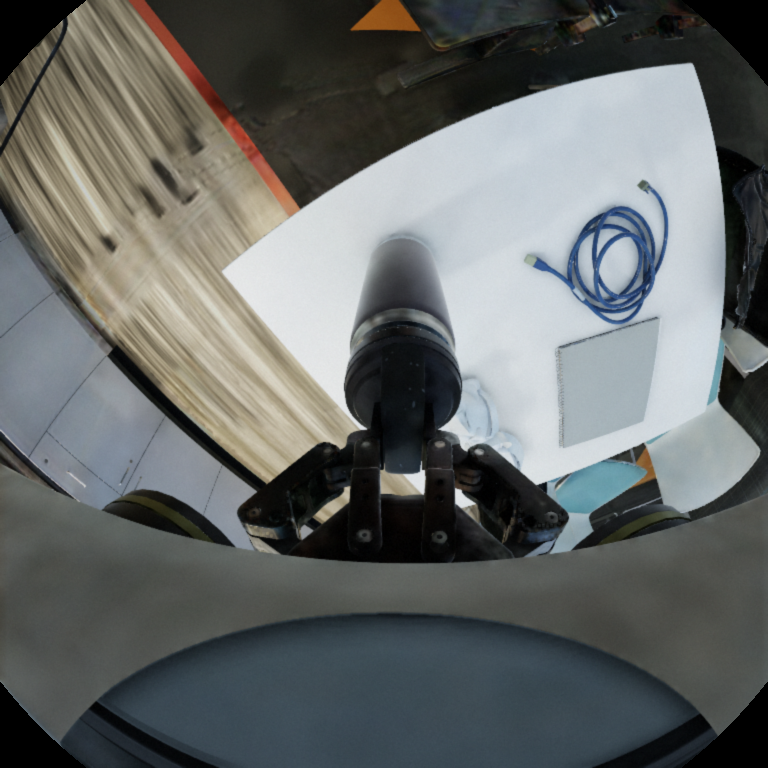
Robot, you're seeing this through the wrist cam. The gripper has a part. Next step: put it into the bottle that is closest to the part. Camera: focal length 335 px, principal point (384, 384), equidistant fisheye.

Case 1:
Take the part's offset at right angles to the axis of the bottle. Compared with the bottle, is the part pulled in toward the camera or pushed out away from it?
Pulled in
